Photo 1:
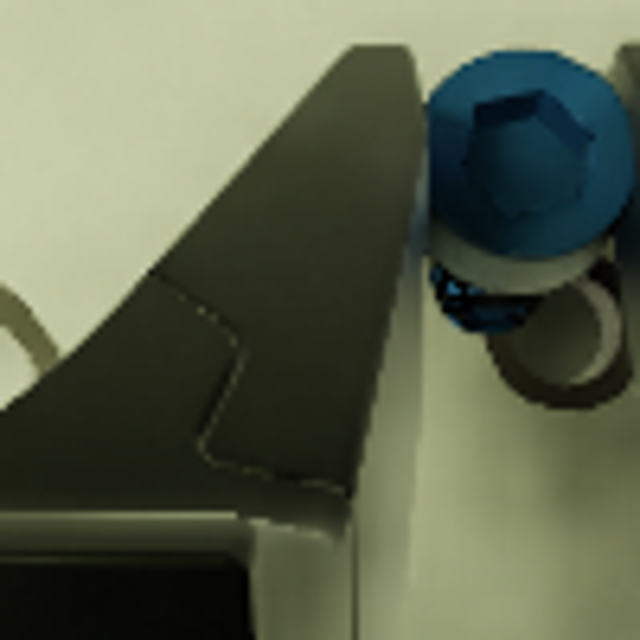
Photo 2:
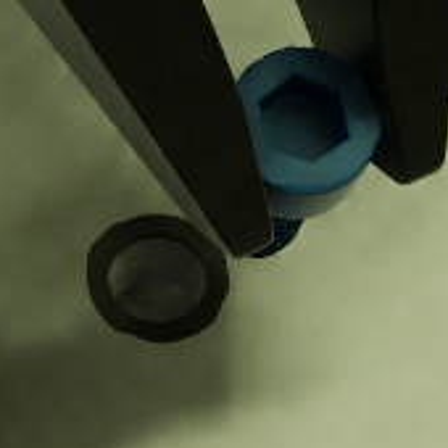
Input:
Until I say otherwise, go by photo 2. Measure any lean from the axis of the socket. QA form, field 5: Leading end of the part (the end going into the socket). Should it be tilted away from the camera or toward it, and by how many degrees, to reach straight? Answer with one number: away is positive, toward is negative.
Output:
-9°
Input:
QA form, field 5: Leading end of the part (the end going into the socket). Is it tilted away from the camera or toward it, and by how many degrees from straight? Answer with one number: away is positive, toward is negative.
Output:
9°
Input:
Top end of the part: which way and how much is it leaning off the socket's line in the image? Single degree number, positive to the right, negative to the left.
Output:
7°
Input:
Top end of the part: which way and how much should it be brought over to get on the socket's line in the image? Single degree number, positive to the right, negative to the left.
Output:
-7°
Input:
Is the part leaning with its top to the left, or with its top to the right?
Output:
Top to the right
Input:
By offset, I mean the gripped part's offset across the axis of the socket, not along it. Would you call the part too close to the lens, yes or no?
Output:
No
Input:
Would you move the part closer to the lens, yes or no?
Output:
Yes
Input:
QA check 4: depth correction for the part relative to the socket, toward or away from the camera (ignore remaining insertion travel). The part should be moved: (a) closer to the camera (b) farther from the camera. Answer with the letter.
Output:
a
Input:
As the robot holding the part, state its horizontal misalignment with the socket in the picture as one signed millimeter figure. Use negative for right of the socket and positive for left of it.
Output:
-8.0 mm
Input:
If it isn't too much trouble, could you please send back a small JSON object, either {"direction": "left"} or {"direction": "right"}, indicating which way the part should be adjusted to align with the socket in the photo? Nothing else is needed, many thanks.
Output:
{"direction": "left"}
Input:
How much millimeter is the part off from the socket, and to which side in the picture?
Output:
8.0 mm to the right
